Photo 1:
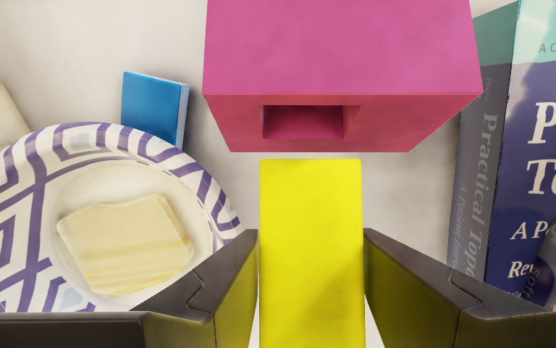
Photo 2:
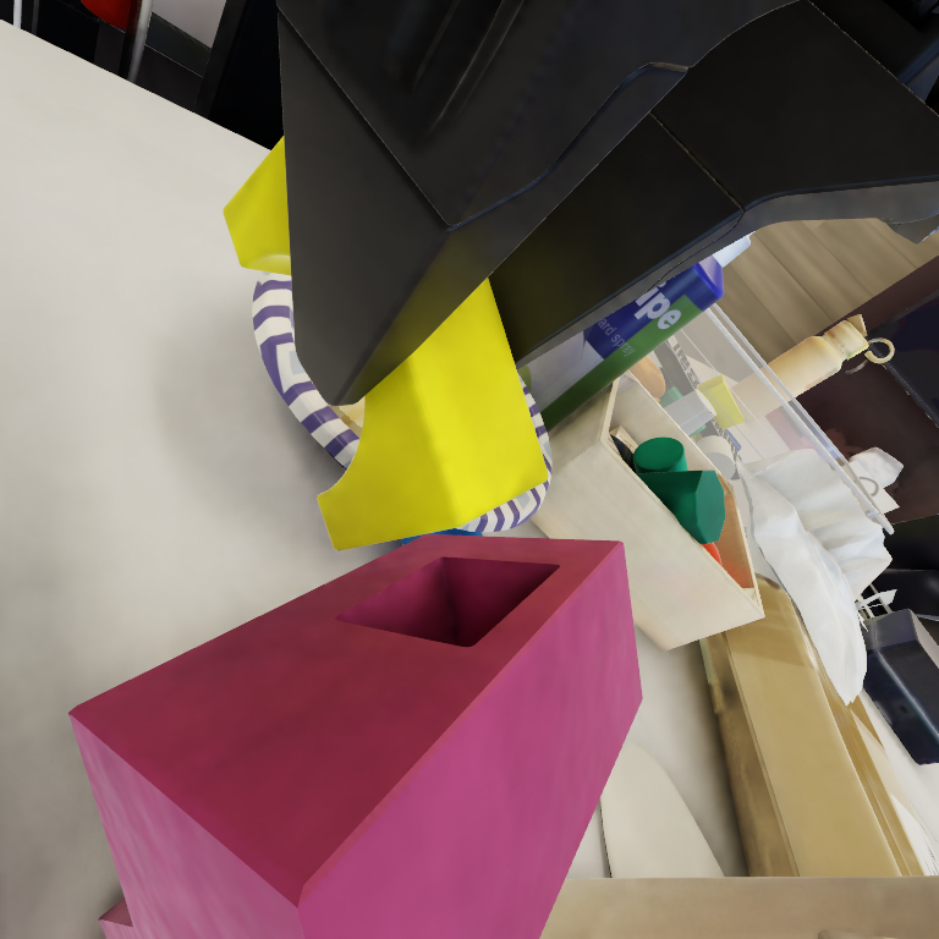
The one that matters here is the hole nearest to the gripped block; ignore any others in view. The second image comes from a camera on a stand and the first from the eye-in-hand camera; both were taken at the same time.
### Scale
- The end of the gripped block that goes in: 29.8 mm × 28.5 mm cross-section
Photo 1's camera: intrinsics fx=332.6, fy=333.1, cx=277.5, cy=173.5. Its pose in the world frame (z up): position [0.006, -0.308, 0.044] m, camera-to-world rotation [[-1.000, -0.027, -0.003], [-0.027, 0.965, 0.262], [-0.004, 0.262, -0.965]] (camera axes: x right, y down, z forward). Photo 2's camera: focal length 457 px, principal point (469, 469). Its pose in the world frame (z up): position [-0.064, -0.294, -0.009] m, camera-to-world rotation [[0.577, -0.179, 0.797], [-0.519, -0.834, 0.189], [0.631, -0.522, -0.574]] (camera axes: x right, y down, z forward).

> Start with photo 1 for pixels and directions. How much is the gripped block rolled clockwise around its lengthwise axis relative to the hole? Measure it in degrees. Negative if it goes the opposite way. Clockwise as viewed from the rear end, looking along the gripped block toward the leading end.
-1

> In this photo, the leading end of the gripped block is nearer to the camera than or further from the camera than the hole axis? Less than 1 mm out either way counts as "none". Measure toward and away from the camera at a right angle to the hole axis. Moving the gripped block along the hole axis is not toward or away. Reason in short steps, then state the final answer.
Photo 1: leading end at (307, 163), hole at (306, 124)
Photo 2: leading end at (447, 515), hole at (452, 590)
Let g be the gap along the axis, d the offset away from photo 1's camera, and s the offset to the right in photo 1
s ≈ 0.1 mm
In photo 1 it looks 12.6 mm out along the axis: 0.93 g + 0.38 d = 12.6
In photo 2 it looks 1.5 mm across the axis (right is positive): -0.81 d - 0.59 s = 1.5
Solving: g = 14.3 mm, d = -1.9 mm
Answer: nearer

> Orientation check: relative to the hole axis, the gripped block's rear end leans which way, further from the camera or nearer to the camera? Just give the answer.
further

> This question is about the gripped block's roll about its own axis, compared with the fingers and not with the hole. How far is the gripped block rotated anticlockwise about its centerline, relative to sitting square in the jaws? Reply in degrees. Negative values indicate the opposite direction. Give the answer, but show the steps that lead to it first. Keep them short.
Across its leading end, its midline runs from (262, 163) to (352, 162)
Square in the fingers, that would run from (262, 163) to (352, 163)
So it's rolled about 1° anticlockwise
Answer: 1

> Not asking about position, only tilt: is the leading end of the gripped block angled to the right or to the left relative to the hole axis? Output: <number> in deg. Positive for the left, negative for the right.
-1

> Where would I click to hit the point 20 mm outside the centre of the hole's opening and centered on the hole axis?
(307, 180)

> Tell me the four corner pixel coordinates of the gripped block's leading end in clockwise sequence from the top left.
(258, 158), (362, 157), (344, 166), (264, 166)

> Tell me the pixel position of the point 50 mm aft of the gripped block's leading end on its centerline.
(308, 319)

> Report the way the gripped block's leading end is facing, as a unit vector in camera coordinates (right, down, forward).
[0.00, -1.00, 0.07]

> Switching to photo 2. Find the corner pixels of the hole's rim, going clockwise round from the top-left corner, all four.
(331, 619), (441, 556), (562, 564), (470, 648)

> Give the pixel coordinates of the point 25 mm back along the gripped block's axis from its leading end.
(404, 379)

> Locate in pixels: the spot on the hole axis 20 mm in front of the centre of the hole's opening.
(433, 484)

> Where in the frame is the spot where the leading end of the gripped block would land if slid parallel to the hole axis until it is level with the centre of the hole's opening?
(460, 591)

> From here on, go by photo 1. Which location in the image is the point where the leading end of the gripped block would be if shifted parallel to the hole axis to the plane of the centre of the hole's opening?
(306, 122)

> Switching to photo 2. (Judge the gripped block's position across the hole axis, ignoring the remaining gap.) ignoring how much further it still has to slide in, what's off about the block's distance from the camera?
it's too close
